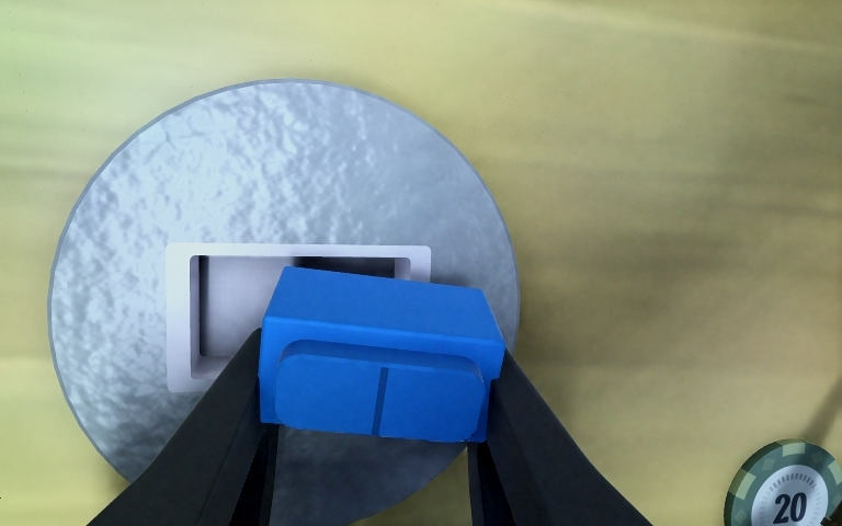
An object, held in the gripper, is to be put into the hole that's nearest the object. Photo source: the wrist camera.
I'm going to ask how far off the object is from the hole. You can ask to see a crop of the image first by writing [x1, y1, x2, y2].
[20, 16, 530, 526]
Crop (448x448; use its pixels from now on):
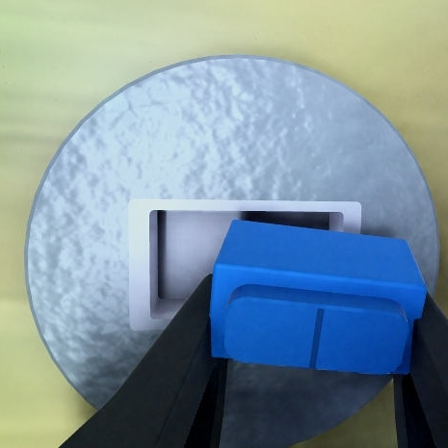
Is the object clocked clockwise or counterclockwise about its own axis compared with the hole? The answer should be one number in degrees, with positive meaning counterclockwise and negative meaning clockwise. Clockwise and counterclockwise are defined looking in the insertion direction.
-5
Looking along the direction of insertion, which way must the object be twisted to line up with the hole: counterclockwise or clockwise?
counterclockwise
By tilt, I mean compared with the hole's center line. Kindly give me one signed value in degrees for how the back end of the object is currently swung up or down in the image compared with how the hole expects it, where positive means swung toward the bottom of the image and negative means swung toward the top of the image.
+12°
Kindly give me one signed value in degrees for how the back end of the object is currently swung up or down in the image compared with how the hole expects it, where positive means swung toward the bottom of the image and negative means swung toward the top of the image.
+12°
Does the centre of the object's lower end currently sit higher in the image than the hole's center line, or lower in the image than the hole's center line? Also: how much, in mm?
higher, 0.6 mm
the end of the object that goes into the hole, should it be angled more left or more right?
left
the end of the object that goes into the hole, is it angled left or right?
right
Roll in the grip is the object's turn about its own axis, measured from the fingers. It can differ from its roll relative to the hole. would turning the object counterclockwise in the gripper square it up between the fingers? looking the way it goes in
yes
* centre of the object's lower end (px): (315, 269)
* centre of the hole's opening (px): (249, 264)
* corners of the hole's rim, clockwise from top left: (149, 210), (343, 211), (340, 312), (150, 319)
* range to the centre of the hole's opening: 11.1 cm
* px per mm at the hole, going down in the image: 5.0
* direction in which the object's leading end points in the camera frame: [-0.07, -0.33, 0.94]
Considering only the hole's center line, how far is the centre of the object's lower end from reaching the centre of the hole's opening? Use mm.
Unclear from nearly end-on: about 5 to 17 mm. A side view would settle it.
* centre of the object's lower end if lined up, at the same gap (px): (252, 275)
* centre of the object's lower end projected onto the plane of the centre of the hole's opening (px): (307, 258)
